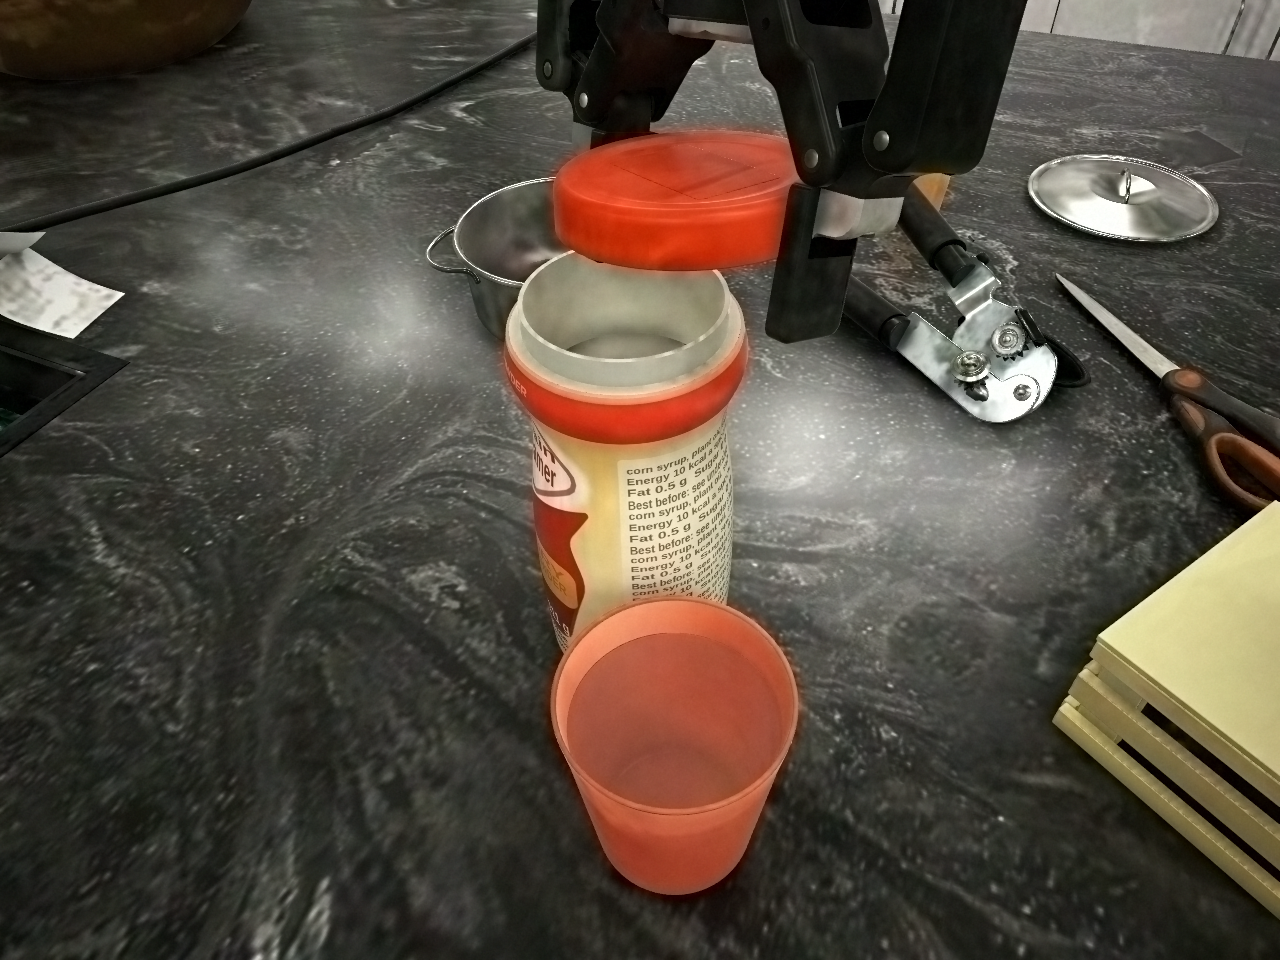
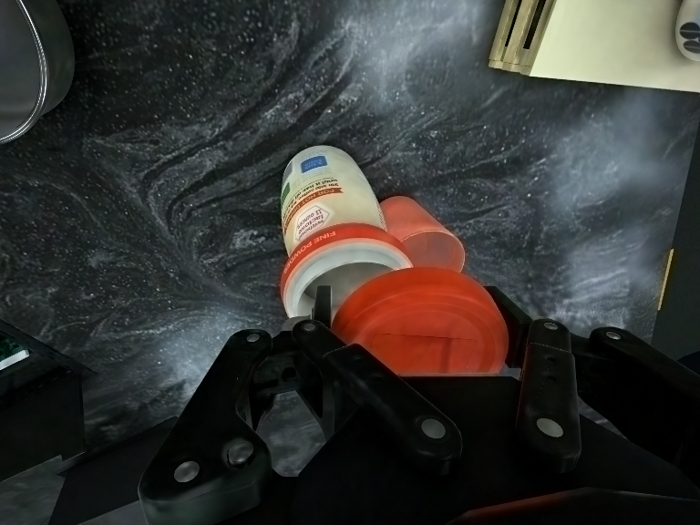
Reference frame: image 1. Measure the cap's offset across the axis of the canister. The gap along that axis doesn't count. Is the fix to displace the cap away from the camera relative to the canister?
Yes
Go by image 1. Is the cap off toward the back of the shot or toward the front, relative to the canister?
Toward the front
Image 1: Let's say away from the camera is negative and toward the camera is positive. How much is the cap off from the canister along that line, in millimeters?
+9.5 mm
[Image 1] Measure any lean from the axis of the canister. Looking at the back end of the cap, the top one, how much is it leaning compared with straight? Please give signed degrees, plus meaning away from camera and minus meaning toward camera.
+9.8°
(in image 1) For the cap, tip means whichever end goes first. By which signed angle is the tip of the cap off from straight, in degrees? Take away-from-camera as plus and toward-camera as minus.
-9.8°
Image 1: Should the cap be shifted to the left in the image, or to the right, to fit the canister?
It should be shifted to the left.
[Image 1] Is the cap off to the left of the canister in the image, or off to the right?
It's off to the right.
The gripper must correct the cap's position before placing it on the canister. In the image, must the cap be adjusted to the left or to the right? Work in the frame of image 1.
To the left
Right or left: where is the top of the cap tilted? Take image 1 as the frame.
left
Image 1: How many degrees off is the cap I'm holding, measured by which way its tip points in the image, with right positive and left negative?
1.7°
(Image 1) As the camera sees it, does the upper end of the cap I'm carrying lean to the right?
No
